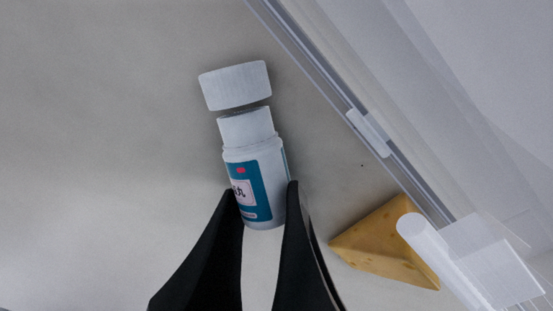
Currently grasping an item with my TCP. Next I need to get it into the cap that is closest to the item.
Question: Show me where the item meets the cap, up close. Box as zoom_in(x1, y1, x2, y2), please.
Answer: zoom_in(150, 40, 350, 240)
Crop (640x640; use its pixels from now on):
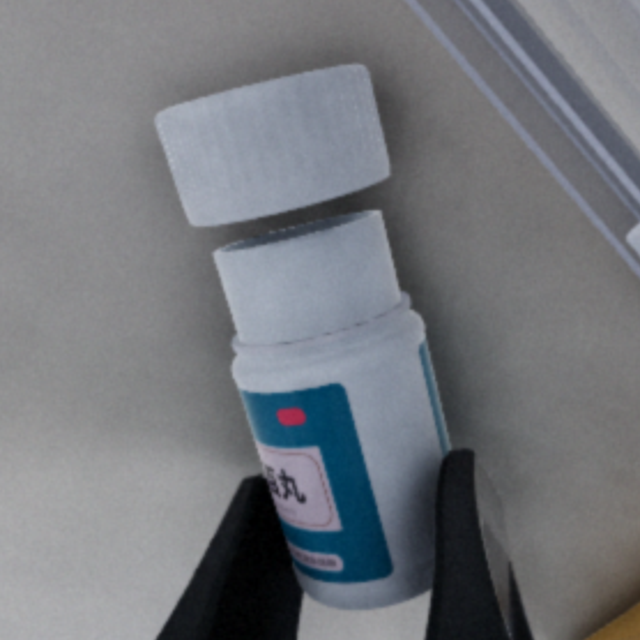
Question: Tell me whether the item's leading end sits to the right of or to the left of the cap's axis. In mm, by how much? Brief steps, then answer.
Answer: Leading end at [297, 231], cap at [291, 197]
Gap along the axis ≈ 6.0 mm
Pushed straight in, it lands at [288, 197]
Its miss has a component of 3.3 px to the left
Scale that way ≈ 5.75 px/mm
Offset = 3.3 / 5.75 = 0.6 mm
Answer: Left, 0.6 mm
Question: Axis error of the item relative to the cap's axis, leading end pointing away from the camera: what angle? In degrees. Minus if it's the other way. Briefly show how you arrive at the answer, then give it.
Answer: Leading end at [297, 231]
50 mm back along its center line: [365, 479]
If it were straight, that would be at [365, 470]
The difference has a component of 8.8 px nearer to the camera
At about 2.38 px/mm, that's 8.8 / 2.38 = 3.7 mm
Its rear end leans asin(3.7 / 50) = 4° that way, so its leading end points further from the camera
Answer: 4
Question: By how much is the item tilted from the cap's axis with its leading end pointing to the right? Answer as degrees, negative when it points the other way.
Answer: 1
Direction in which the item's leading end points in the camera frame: [-0.22, -0.93, -0.29]
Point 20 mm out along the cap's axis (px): [322, 306]
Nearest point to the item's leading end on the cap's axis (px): [301, 231]
